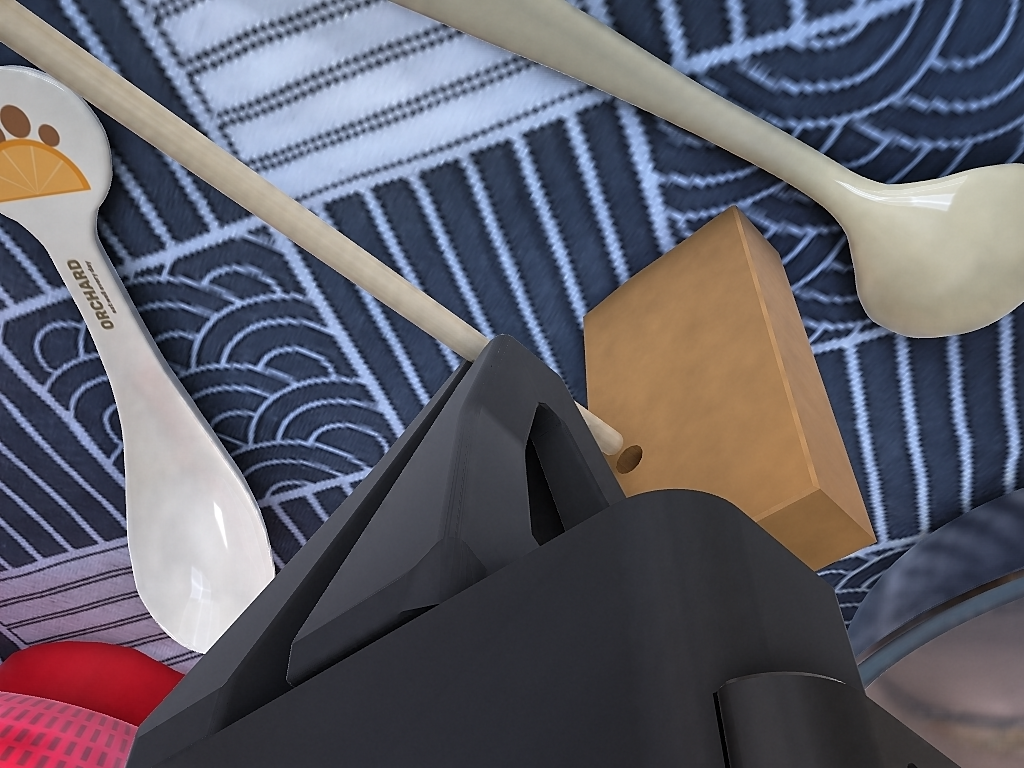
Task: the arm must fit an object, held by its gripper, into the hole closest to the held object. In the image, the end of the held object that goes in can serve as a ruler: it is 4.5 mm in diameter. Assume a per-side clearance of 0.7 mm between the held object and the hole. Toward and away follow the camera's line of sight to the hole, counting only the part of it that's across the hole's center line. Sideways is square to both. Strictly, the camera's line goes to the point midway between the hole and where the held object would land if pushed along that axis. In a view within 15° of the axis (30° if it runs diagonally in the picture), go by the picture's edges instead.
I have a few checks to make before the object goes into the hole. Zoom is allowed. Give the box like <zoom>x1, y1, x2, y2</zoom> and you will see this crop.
<zoom>570, 410, 670, 510</zoom>
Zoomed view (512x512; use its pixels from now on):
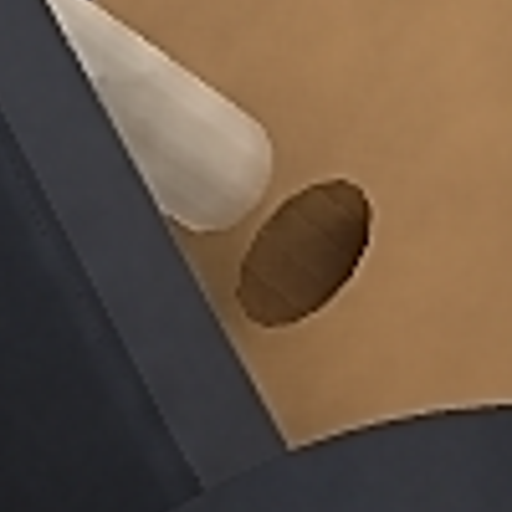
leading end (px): [233, 183]
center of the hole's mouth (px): [304, 252]
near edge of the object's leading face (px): [266, 209]
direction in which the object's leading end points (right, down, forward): [0.69, 0.48, 0.54]
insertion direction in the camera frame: [0.69, 0.56, 0.46]
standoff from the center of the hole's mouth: 4.0 mm
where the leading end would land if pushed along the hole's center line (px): [308, 244]
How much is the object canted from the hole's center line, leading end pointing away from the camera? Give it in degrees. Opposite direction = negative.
5
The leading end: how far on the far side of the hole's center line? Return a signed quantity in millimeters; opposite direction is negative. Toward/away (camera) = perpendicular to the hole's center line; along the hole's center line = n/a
0.1
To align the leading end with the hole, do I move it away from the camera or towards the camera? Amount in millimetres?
towards, 0.1 mm
